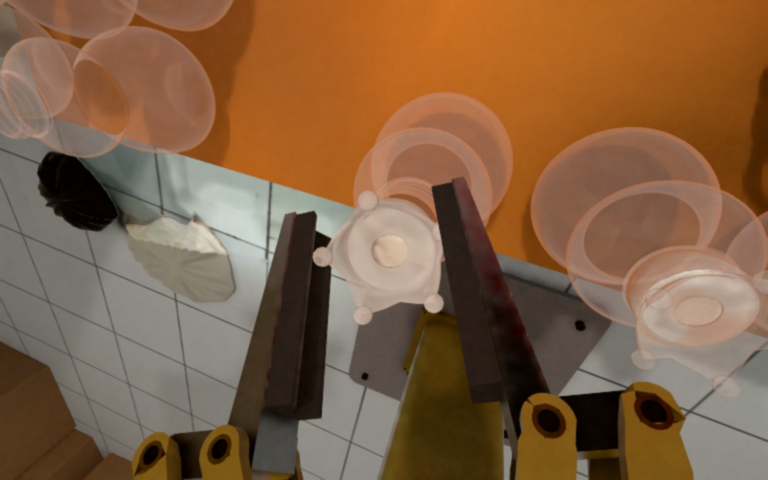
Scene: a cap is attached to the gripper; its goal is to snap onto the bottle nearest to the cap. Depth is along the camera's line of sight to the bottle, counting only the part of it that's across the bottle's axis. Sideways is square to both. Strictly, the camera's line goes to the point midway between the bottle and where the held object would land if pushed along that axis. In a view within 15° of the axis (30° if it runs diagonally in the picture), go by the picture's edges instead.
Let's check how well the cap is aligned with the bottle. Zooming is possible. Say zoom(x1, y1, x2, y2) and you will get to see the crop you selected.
zoom(330, 120, 510, 300)
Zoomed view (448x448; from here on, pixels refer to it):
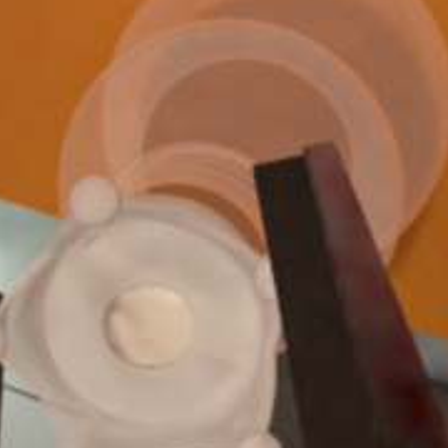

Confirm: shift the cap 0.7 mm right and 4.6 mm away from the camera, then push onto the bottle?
No. That move goes the wrong way. Swing the cap's tail end 4 degrees left and 14 degrees away from the camera, pivoting on its leading end. Shift the cap 0.7 mm right and 4.6 mm toward the camera. Then guide it straight on.
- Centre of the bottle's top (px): (180, 269)
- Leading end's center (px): (157, 300)
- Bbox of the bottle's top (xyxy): [88, 173, 280, 354]
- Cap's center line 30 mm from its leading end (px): (136, 360)
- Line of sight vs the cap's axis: 18 degrees
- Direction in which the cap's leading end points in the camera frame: [0.13, -0.29, 0.95]
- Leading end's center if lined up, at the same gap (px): (172, 283)
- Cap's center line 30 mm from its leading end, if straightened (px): (102, 388)
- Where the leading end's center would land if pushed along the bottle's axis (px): (166, 285)
